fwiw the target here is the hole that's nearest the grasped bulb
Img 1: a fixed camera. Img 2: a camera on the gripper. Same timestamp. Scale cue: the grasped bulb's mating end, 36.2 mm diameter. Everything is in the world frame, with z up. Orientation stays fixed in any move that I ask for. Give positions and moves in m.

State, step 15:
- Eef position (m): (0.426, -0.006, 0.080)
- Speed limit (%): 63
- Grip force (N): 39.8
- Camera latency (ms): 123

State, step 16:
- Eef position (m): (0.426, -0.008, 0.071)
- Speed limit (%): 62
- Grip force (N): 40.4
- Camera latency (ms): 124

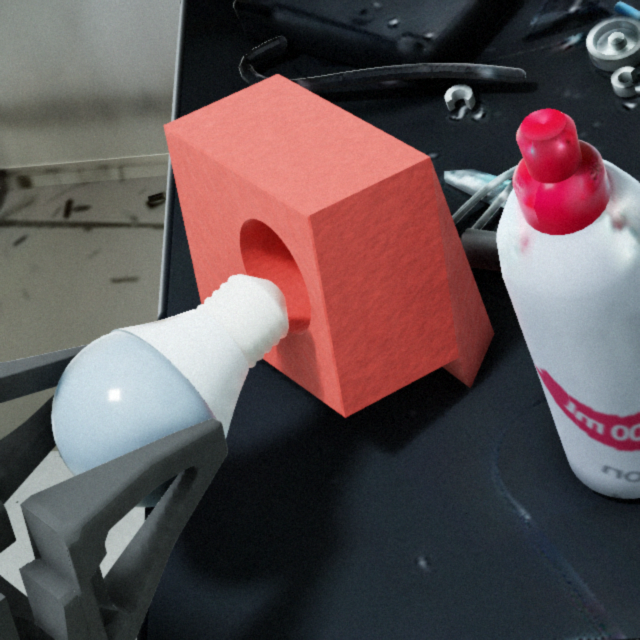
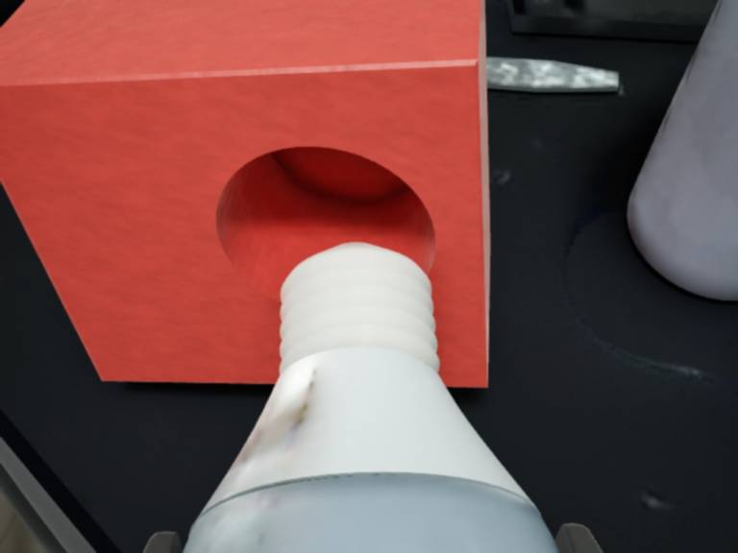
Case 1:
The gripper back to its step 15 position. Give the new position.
(0.426, -0.006, 0.080)
